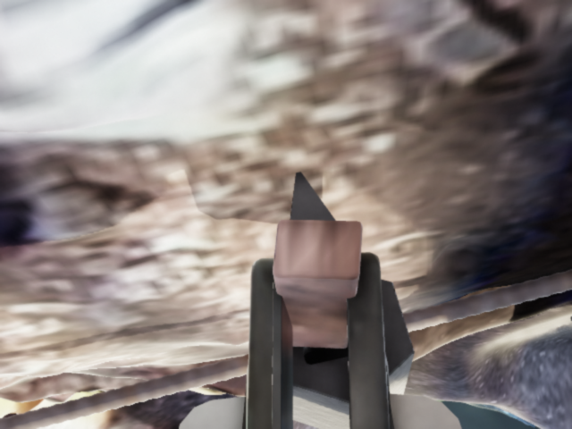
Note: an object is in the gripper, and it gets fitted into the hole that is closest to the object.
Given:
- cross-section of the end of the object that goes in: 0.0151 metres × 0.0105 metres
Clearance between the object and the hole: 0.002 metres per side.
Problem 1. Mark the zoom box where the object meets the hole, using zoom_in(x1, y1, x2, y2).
zoom_in(150, 170, 400, 420)
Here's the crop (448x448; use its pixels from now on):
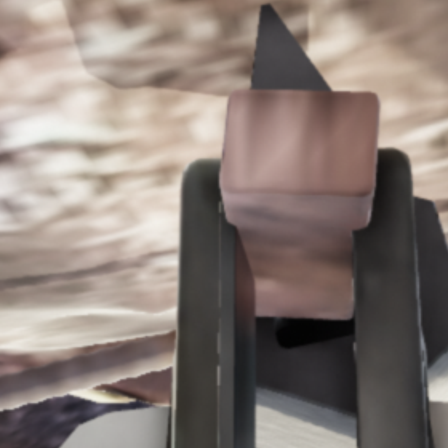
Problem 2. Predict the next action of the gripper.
Tilt the object's rear end 8 deg away from the viewer, pivoting on its leading end. Twist it 15 deg anticlockwise, as seen from its rear end. Shift the object 5 mm to the right. Then slide it straight in.
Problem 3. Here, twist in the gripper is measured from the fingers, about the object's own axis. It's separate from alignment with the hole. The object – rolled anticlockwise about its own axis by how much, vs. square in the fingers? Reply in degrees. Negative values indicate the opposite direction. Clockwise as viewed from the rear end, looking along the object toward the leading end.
-4
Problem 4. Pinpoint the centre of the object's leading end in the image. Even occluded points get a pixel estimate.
[300, 282]
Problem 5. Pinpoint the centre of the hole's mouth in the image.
[336, 285]
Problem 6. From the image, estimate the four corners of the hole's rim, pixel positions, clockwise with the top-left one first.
[257, 251], [391, 223], [419, 320], [279, 350]
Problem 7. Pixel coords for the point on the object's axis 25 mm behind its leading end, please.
[297, 228]
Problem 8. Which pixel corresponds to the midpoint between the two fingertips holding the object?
[298, 186]
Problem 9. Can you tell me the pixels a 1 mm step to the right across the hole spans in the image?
7.4
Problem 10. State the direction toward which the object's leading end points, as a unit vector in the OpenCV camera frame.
[0.06, 0.41, 0.91]
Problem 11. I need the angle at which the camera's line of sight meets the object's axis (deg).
14
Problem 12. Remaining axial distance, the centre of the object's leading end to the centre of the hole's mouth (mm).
3 mm
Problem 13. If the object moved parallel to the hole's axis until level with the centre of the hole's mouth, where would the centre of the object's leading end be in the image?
[301, 289]
